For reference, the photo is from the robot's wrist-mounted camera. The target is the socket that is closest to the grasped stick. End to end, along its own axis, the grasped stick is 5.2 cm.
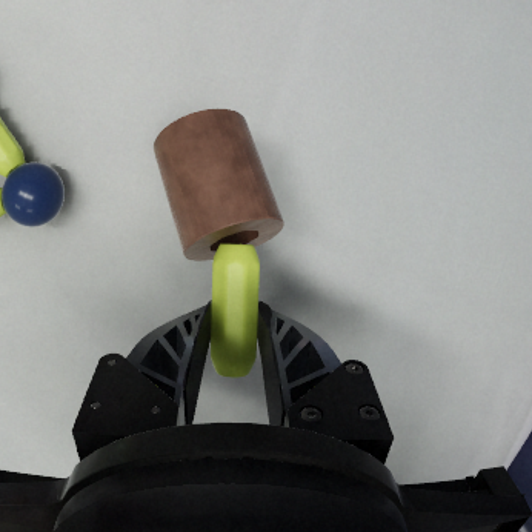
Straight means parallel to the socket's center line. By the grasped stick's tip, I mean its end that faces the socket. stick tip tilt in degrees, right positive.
20

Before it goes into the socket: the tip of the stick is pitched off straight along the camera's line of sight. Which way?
Toward the lens

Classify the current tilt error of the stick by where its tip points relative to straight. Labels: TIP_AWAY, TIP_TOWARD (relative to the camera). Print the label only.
TIP_TOWARD
